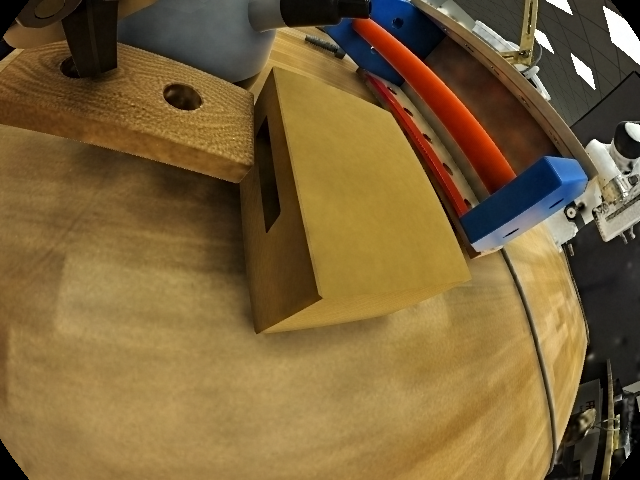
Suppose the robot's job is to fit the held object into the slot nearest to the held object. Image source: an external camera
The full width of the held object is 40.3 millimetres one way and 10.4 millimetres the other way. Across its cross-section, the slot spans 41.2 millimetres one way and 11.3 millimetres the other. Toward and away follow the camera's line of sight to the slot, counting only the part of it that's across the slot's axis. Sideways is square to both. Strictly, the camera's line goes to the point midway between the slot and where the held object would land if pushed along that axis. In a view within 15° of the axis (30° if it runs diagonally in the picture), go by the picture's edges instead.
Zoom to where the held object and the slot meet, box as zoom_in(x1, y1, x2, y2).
zoom_in(0, 40, 360, 400)
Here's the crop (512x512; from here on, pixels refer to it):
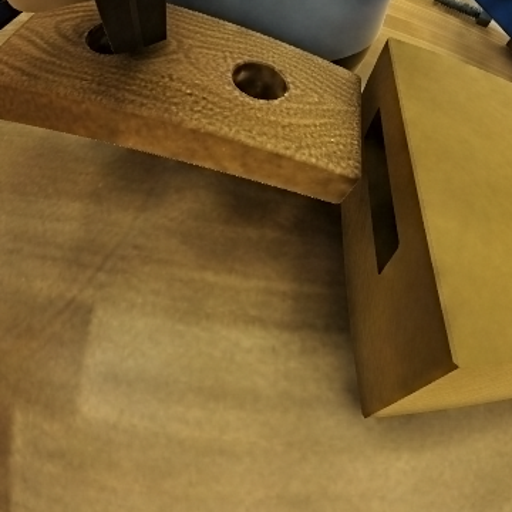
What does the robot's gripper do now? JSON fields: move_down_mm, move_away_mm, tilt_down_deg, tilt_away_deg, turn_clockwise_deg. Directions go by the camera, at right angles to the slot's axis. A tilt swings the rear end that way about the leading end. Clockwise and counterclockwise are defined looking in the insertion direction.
{"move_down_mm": 9.8, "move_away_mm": -15.7, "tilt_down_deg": 10, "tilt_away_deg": 7, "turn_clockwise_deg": -2}
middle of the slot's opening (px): (377, 180)
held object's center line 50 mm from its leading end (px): (160, 68)
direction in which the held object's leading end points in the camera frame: [0.73, 0.16, 0.66]
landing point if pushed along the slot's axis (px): (367, 136)
